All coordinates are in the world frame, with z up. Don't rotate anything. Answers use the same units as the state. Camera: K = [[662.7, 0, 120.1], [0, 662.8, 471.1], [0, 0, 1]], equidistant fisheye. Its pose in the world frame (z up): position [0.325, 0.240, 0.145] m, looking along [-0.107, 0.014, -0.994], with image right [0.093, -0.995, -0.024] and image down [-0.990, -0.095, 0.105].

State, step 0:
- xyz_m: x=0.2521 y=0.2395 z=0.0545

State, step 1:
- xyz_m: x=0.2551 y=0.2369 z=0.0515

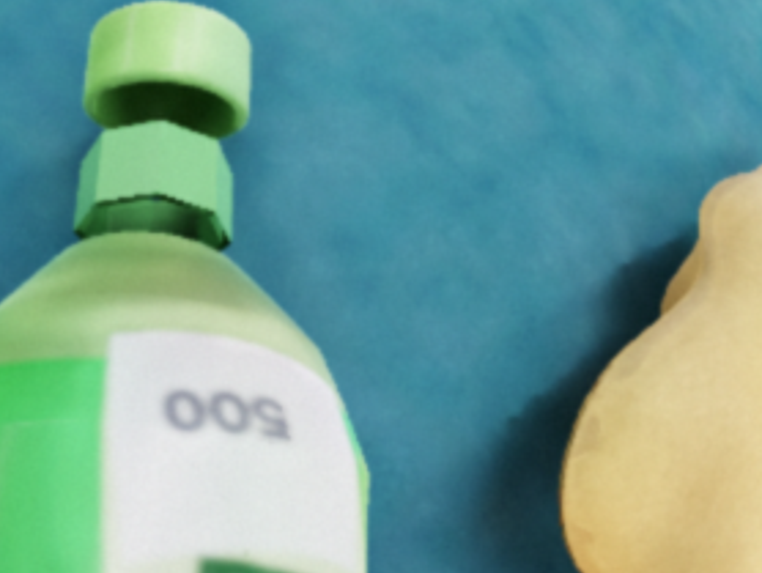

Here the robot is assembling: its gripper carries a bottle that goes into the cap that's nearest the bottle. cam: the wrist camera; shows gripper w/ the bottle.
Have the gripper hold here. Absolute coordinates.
x=0.2551 y=0.2369 z=0.0515
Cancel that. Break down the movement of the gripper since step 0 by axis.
x=0.0030 y=-0.0026 z=-0.0030
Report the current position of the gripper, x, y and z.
x=0.2551 y=0.2369 z=0.0515
